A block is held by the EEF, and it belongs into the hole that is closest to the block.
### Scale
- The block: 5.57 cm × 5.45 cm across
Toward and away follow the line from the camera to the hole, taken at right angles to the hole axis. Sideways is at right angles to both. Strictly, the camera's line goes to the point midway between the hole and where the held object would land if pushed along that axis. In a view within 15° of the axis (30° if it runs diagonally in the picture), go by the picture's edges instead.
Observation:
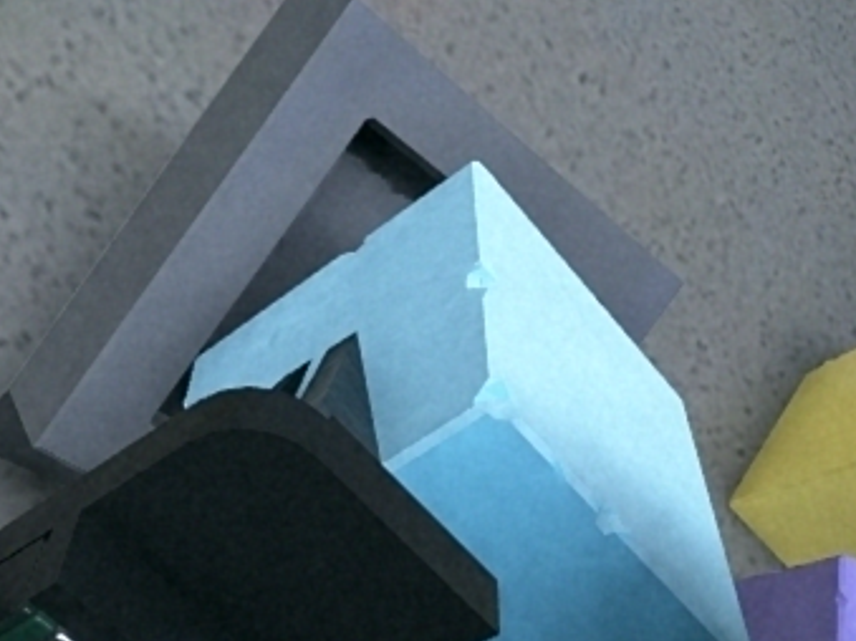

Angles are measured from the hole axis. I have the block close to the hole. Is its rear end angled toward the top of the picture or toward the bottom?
Bottom
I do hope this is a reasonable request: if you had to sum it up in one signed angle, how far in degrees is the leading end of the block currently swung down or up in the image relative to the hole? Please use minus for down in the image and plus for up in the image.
+26°
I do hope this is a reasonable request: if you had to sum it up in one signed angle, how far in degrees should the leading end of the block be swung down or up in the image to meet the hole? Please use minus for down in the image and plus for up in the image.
-26°
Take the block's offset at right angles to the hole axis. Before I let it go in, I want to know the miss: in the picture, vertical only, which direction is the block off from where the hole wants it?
Up
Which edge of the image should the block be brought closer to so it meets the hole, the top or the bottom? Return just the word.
bottom
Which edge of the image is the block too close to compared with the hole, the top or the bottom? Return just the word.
top
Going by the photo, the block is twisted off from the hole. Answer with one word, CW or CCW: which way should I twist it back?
CCW
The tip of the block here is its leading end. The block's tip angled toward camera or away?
away
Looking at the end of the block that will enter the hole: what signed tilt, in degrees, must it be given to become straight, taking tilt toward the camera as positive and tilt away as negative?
8°
